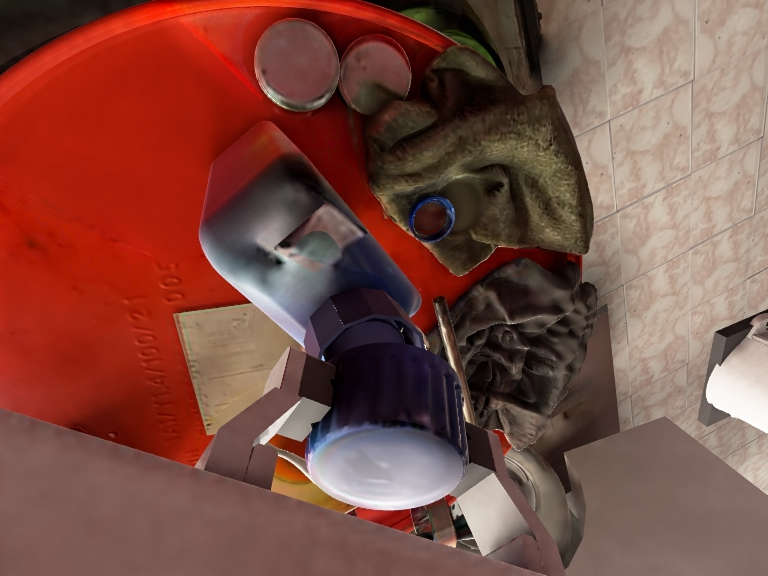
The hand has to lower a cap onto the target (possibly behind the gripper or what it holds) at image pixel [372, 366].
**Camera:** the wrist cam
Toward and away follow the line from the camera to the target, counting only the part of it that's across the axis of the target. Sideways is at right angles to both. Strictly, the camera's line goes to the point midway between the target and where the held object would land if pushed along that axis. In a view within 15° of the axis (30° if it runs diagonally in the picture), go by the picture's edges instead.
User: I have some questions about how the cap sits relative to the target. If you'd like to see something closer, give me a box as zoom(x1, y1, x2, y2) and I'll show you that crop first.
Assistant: zoom(270, 260, 560, 550)
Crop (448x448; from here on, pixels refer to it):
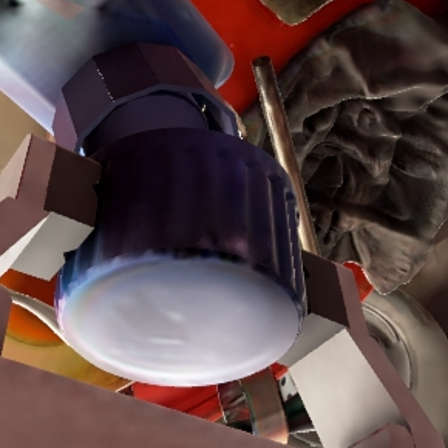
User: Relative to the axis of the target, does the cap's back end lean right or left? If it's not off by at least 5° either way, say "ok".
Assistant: left
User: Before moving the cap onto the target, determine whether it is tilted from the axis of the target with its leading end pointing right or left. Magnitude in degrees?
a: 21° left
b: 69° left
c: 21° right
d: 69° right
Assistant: c
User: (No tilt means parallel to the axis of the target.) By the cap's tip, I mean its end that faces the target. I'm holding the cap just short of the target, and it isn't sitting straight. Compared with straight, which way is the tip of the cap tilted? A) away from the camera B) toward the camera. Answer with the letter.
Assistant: B
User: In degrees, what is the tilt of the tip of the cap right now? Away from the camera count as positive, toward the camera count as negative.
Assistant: -4°
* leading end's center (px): [181, 210]
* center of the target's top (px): [158, 164]
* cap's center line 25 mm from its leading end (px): [180, 320]
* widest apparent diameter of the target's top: 182 px
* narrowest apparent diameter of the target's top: 142 px
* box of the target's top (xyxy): [69, 85, 241, 236]
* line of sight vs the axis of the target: 39°
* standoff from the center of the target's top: 17 mm
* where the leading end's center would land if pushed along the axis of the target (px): [158, 164]
